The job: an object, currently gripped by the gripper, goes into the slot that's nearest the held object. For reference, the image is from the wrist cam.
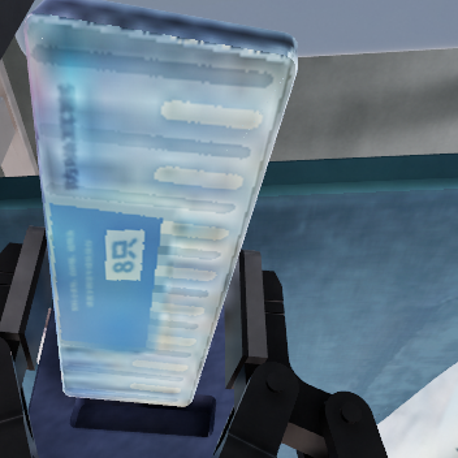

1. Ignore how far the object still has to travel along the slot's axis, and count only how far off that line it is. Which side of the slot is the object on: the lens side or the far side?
the far side

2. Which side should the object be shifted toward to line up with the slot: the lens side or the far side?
the lens side

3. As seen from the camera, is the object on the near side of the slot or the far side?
far

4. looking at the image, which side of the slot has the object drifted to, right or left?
left
